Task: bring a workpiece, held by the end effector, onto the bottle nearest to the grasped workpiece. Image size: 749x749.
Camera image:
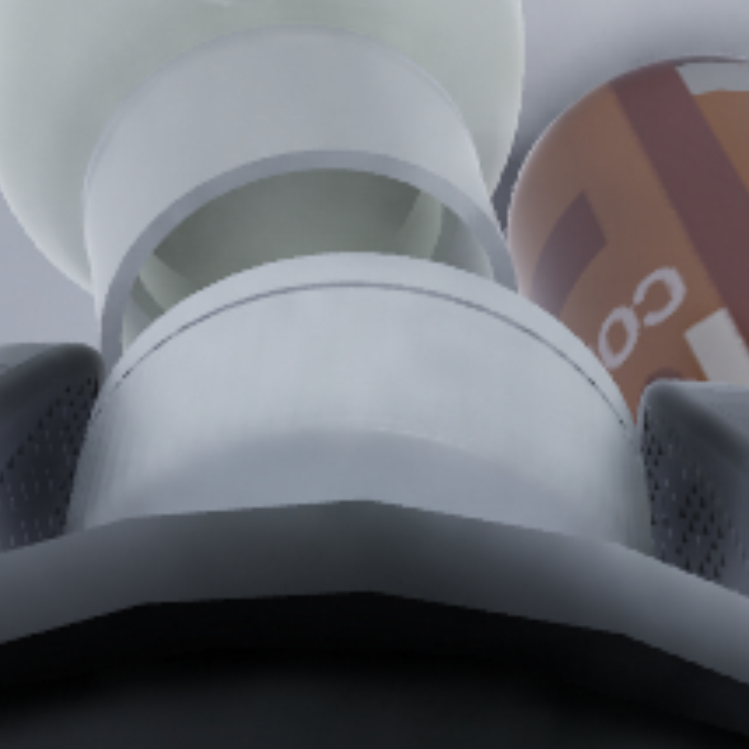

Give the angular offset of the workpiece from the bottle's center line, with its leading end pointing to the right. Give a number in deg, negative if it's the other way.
+11
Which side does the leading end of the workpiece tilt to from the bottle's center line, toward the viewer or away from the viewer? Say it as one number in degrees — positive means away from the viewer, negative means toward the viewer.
+6
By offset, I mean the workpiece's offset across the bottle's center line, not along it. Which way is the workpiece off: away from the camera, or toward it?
toward
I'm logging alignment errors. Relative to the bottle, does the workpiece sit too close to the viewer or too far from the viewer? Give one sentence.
It sits too close to the viewer.
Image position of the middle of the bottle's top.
(311, 328)
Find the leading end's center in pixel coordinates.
(361, 494)
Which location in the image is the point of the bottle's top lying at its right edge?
(518, 278)
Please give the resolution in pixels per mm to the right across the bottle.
12.7
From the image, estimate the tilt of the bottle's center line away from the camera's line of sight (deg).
38°
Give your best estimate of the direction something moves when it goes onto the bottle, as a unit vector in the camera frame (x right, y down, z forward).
[-0.14, -0.52, 0.84]
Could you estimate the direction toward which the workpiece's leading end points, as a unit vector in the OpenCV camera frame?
[0.06, -0.46, 0.89]
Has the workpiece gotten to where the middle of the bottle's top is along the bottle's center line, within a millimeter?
no
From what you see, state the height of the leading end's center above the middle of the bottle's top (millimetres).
23 mm
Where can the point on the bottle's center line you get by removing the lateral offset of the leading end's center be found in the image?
(357, 524)
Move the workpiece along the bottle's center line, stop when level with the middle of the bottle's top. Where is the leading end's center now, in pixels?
(315, 300)
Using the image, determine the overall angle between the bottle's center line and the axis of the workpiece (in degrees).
12°
